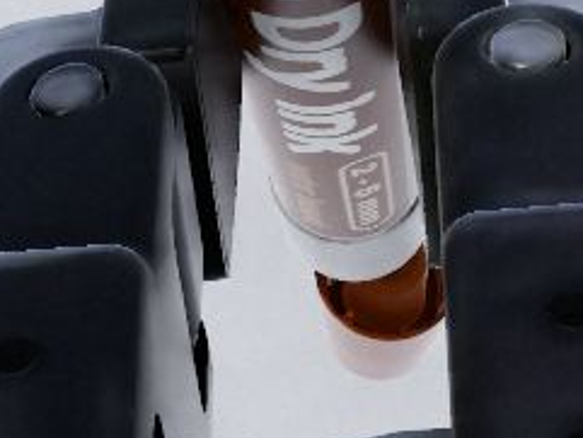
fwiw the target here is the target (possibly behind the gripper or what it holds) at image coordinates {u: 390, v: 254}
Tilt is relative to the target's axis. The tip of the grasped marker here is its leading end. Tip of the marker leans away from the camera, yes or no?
Yes
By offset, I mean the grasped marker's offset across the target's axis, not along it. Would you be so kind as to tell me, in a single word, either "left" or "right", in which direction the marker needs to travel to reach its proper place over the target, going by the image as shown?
right
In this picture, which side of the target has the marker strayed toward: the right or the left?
It has strayed toward the left.
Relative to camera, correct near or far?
Near
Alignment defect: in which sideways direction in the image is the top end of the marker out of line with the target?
Left
